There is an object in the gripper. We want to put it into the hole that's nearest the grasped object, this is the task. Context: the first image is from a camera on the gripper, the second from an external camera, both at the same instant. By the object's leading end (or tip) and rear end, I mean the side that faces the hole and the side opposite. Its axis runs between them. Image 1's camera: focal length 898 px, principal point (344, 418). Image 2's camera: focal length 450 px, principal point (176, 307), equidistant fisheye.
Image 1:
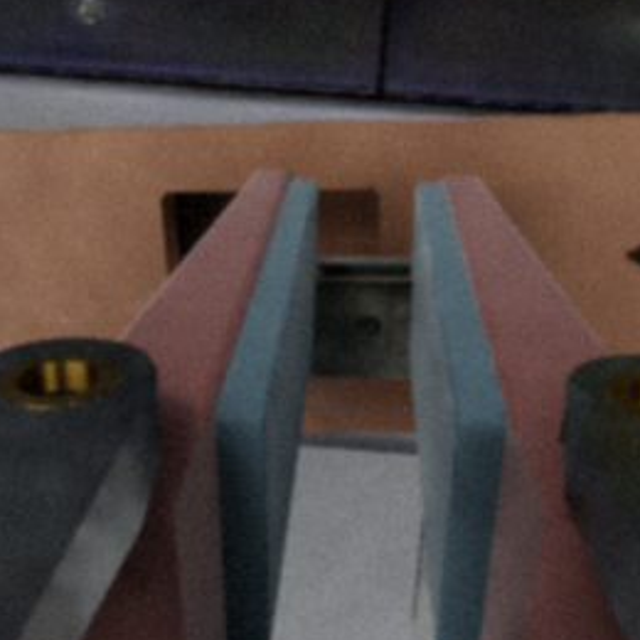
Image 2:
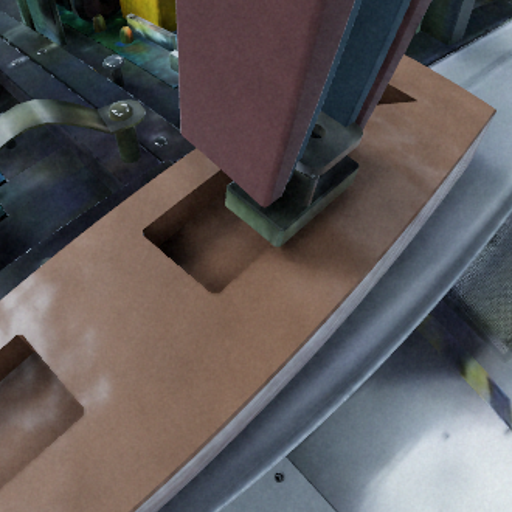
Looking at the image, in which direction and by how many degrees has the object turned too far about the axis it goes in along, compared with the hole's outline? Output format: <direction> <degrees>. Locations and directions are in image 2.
clockwise 2
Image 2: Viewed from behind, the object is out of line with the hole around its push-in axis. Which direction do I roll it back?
Counterclockwise
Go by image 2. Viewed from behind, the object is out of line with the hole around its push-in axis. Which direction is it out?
Clockwise
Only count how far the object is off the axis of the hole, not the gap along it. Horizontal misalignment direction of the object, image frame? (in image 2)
right
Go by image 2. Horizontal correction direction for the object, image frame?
left
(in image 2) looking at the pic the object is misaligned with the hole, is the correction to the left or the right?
to the left
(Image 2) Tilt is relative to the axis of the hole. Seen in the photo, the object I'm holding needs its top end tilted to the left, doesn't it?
Yes
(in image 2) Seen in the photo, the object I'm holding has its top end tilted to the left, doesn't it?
No
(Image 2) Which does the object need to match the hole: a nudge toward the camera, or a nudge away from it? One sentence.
It needs a nudge toward the camera.
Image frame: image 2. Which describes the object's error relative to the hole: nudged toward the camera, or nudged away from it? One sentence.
It's nudged away from the camera.
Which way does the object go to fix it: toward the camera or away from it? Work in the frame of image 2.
Toward the camera, 5.1 mm.
